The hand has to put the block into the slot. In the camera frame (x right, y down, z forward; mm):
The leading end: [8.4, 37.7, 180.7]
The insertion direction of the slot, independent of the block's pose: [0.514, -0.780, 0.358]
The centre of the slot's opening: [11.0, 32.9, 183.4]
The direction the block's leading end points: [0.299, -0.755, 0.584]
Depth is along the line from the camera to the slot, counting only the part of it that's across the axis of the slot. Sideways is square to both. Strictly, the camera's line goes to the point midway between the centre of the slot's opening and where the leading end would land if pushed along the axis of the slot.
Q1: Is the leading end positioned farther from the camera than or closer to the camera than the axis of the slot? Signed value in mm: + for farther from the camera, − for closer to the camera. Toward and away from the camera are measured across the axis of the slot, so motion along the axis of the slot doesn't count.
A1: -0.5

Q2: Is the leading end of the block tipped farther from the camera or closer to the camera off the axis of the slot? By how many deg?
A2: 14° farther

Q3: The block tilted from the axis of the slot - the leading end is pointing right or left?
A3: left

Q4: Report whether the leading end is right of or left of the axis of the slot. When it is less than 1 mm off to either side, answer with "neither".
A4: neither
